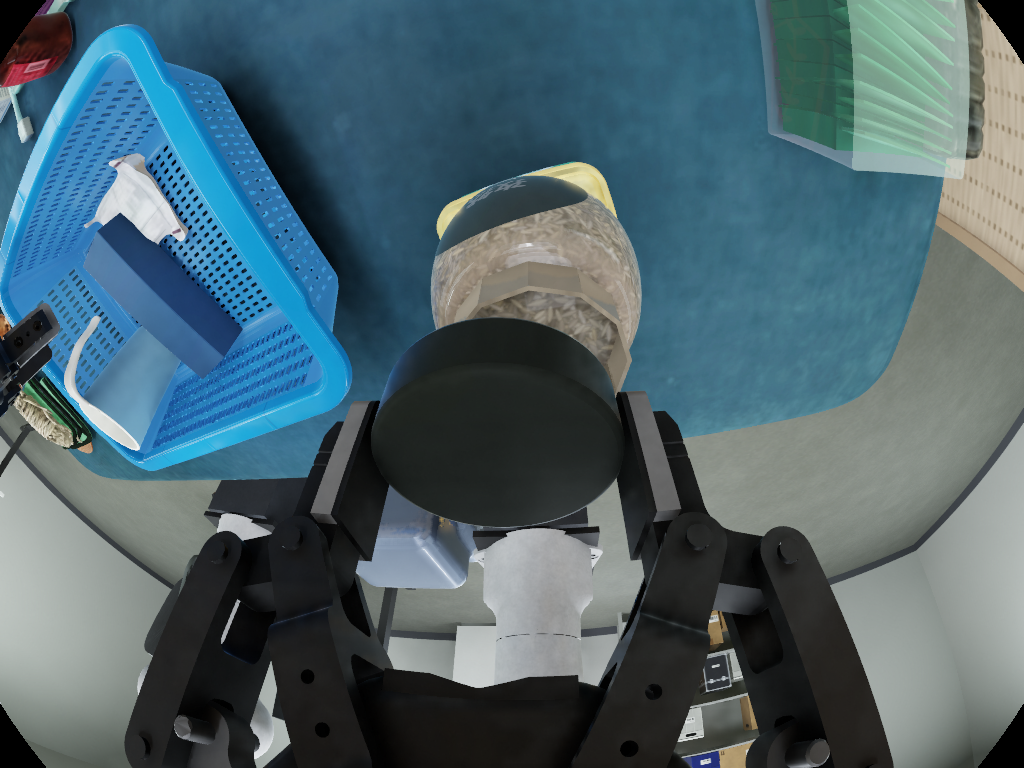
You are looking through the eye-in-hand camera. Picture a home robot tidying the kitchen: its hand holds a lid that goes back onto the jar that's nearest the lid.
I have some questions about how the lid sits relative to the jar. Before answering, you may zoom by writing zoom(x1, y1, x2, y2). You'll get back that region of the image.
zoom(340, 190, 720, 570)
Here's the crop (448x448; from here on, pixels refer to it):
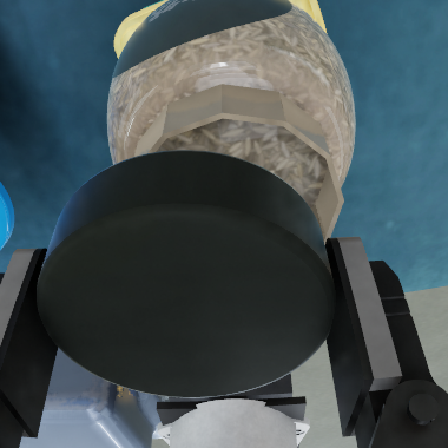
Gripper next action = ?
Move the lid 11 mm right and 2 mm closer to the camera. Then guide it straight on.
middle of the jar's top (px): [235, 210]
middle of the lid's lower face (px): [188, 260]
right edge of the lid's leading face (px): [320, 261]
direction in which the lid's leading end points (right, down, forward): [0.01, -0.67, 0.75]
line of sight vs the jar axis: 39 degrees
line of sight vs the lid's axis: 46 degrees
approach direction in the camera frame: [0.03, -0.66, 0.75]
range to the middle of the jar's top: 12.6 cm
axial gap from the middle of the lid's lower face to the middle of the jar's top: 17 mm
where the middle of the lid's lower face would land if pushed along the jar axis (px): [191, 214]
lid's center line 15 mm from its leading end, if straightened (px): [184, 310]
